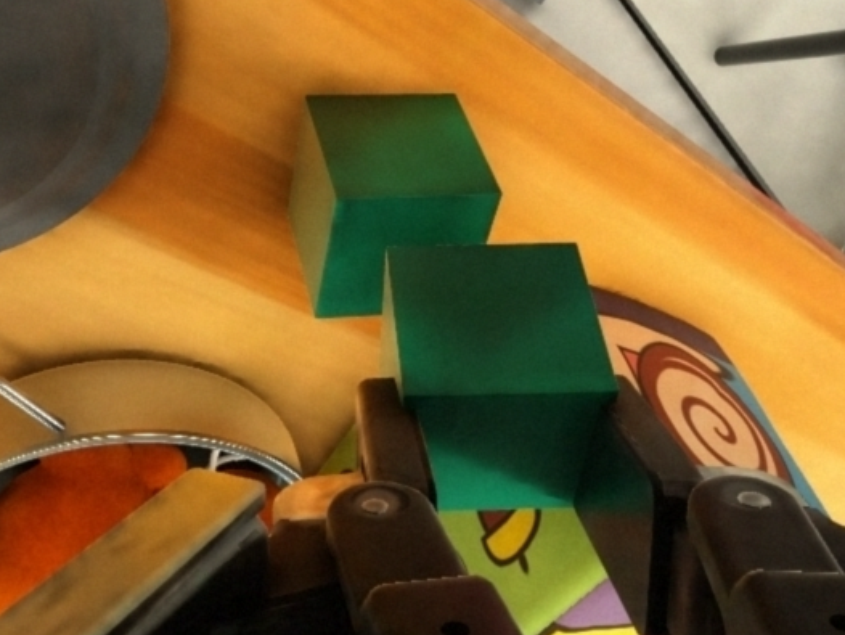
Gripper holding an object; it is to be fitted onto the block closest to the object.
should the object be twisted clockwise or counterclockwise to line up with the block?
clockwise
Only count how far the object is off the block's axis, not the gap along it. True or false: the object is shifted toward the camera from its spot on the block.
True
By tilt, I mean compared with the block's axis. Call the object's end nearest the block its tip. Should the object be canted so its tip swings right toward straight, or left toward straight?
Left
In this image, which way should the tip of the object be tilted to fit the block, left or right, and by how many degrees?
Left, 9 degrees
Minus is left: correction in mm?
-8 mm
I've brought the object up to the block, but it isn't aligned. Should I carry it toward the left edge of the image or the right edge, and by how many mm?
The left edge, 8 mm
